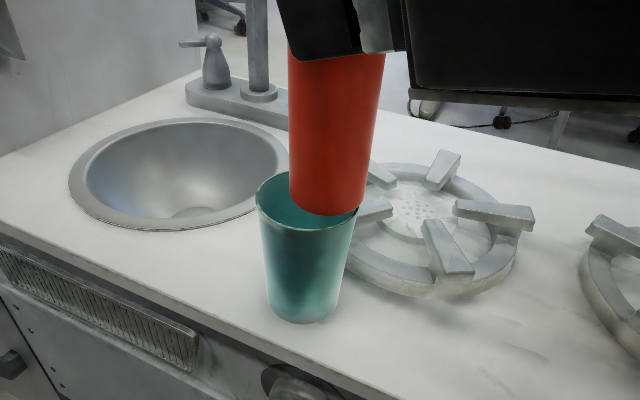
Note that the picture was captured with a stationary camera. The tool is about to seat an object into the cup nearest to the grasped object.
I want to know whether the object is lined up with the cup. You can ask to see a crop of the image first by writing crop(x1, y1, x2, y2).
crop(220, 60, 480, 320)
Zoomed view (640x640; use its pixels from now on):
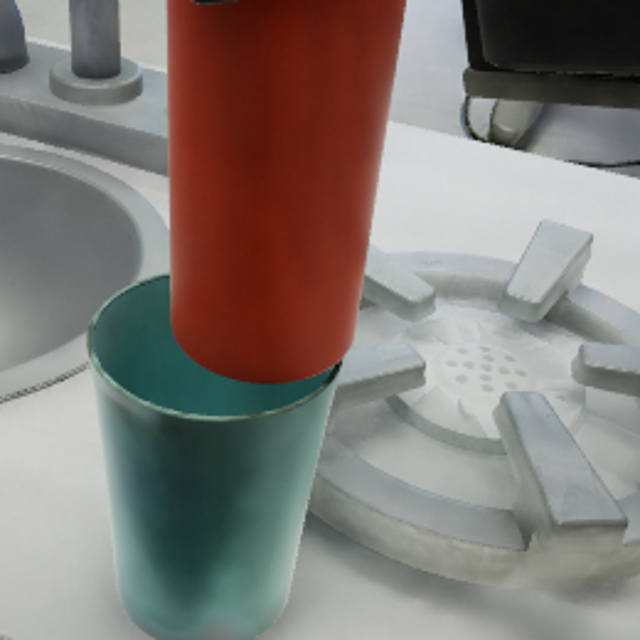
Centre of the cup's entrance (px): (216,336)
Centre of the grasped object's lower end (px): (263,324)
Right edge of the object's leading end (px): (355,329)
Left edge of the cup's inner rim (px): (94,327)
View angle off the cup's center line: 54°
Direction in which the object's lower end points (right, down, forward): [-0.04, 0.76, 0.65]
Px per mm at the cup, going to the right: 5.4
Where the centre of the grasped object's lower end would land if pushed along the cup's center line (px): (262,333)
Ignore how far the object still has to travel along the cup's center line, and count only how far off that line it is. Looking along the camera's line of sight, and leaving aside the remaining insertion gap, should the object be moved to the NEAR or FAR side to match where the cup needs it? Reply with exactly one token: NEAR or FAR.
NEAR
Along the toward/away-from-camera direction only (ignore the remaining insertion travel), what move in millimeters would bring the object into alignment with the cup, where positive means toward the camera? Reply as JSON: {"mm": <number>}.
{"mm": 2.0}
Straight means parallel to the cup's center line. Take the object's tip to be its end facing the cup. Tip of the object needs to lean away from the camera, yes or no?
No
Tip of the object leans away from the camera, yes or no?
Yes
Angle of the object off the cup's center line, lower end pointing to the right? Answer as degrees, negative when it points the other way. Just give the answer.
1
